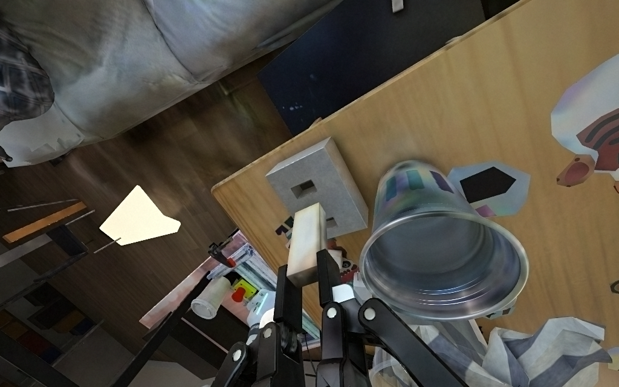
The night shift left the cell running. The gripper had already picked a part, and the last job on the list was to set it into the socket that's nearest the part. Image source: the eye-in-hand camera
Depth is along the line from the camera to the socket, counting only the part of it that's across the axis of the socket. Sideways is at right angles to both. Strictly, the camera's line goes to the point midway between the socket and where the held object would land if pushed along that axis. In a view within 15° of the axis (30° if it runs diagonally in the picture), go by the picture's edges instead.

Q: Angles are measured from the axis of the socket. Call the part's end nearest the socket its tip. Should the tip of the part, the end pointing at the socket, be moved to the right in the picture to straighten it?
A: Yes

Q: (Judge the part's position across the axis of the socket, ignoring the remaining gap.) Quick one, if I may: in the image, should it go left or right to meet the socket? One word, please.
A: left

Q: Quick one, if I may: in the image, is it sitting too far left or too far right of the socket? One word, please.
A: right

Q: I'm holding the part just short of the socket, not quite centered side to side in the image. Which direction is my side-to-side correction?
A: Leftward.
